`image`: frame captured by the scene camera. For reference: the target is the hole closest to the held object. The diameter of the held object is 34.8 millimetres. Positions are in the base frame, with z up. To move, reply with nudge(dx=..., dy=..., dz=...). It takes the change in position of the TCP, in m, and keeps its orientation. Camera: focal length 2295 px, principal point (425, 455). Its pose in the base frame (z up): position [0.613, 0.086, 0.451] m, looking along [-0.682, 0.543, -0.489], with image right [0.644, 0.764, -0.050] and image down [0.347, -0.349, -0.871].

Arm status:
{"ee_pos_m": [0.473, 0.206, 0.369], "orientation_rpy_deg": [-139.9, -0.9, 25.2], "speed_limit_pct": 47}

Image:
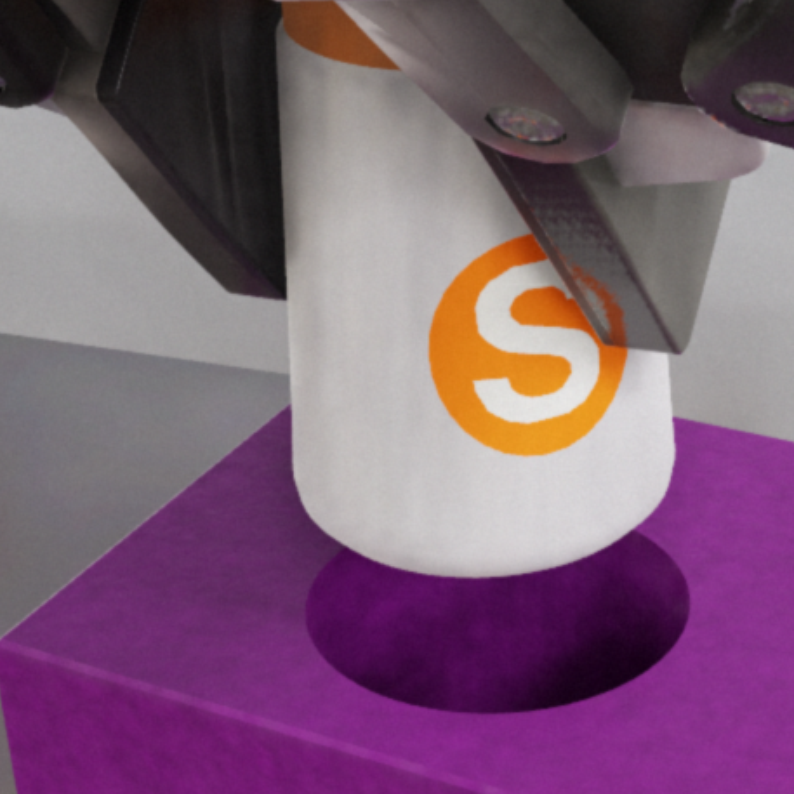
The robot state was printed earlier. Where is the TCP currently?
[0.473, 0.206, 0.369]
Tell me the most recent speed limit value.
47%
